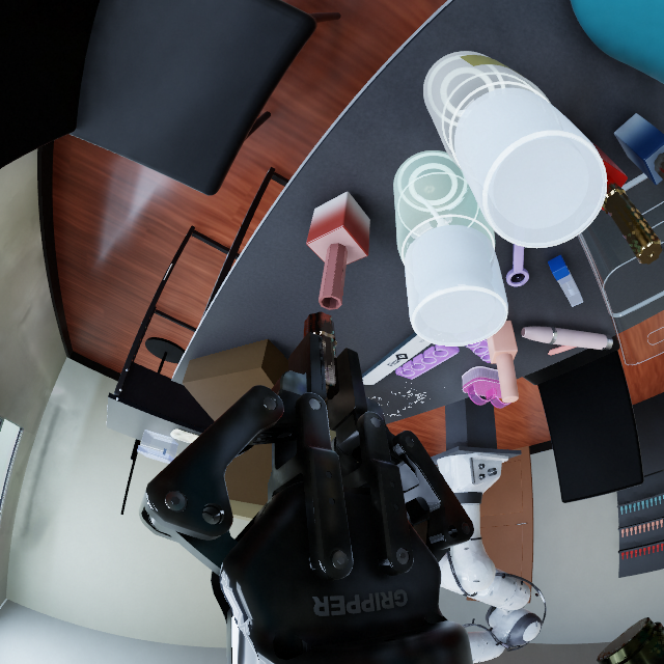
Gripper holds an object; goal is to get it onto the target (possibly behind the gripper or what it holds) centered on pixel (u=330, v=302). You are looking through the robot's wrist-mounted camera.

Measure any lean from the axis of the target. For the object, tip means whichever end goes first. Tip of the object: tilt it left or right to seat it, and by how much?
Right by 8°

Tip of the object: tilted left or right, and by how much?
Left by 8°

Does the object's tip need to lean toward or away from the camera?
It needs to lean toward the camera.

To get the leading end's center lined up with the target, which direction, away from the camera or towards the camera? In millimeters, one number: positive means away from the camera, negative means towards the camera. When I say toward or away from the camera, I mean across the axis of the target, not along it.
-7.1

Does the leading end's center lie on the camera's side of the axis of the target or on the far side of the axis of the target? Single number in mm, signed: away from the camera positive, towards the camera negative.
+7.1

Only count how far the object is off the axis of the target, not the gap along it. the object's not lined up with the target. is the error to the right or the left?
to the left

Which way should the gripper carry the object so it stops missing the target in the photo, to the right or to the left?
It should carry it to the right.

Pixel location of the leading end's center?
(319, 322)

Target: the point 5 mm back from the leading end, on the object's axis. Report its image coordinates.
(319, 329)

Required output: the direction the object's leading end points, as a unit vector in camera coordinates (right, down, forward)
[-0.06, -0.70, 0.71]

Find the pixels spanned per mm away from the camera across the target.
1.1

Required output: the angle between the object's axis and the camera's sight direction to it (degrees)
43

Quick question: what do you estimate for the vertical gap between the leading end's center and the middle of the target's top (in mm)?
9.9

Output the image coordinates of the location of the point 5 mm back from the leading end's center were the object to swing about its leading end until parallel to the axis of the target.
(318, 330)

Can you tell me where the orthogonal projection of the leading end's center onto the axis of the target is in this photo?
(328, 316)

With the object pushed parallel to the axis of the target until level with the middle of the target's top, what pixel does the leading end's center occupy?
(321, 309)
